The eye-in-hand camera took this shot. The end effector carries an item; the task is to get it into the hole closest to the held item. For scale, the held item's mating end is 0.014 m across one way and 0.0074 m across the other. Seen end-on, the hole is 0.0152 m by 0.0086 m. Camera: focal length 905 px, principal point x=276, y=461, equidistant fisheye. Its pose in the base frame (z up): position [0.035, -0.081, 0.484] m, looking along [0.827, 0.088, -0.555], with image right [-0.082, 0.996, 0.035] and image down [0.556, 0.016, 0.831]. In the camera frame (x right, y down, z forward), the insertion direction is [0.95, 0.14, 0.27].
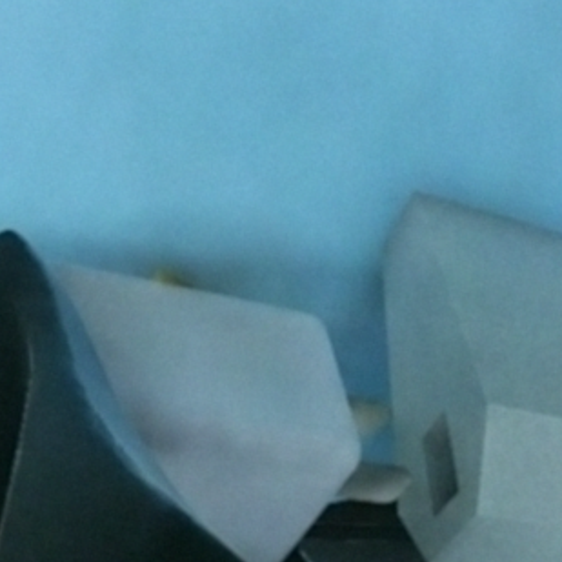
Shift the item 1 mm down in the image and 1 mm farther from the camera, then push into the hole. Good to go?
Not yet. That move goes the wrong way. Tilt the item's back end 9° farther from the camera, pivoting on its leading end. Turn it 6° clockwise, as seen from its back end. Shift the item 1 mm down in the image and 1 mm closer to the camera. Then push it straight in.

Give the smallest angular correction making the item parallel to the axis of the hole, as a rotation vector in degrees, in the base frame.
[6, -1, 7]

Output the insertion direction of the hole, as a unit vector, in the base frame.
[0.23, 0.97, 0.00]

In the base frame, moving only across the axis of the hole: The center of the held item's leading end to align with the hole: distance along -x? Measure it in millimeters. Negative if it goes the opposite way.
0
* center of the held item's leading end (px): x=393, y=452
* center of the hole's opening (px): x=439, y=463
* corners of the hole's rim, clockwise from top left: x=445, y=408, x=459, y=491, x=433, y=519, x=421, y=439
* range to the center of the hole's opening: 14.1 cm
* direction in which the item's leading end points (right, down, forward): [0.89, 0.13, 0.43]
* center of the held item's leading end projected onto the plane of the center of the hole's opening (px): x=438, y=460
